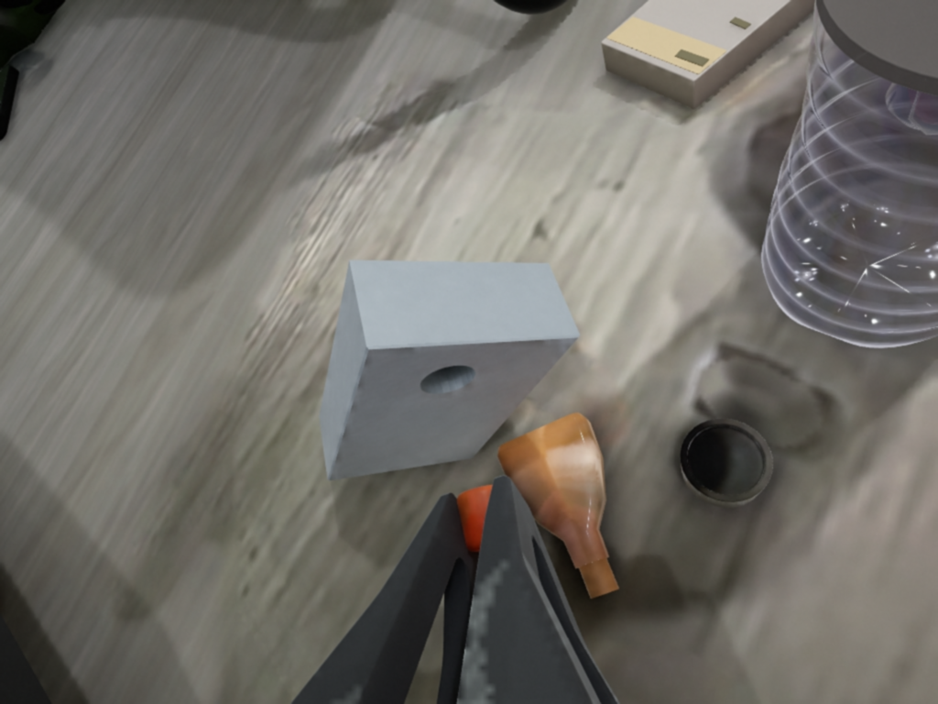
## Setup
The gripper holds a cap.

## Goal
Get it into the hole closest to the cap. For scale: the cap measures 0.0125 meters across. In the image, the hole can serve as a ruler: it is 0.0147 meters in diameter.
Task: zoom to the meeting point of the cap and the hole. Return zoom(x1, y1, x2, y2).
zoom(340, 340, 590, 590)
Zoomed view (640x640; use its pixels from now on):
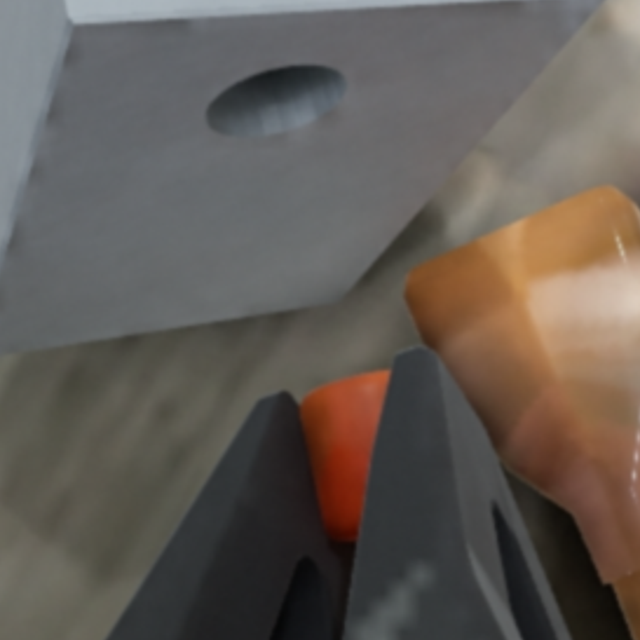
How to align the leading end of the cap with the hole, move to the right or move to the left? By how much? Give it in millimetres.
0.5 mm left
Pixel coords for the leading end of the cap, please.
(360, 384)
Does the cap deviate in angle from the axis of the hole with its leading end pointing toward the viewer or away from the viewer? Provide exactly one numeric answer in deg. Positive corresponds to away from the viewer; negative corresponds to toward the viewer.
-3
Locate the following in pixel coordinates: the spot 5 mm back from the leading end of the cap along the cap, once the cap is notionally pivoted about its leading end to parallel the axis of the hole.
(375, 436)
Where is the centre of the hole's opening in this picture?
(276, 102)
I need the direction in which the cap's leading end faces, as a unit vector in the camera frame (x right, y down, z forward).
[-0.20, -0.88, 0.43]
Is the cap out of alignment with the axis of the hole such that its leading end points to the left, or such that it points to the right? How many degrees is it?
4° right
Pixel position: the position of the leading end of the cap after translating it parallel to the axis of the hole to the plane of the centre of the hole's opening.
(290, 131)
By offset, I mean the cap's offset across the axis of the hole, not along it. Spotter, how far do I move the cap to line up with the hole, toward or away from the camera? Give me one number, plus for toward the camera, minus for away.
+7.9 mm
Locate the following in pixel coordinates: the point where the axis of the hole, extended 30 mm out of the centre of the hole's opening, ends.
(357, 391)
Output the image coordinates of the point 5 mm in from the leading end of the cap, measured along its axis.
(371, 437)
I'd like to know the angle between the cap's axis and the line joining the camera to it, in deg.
80
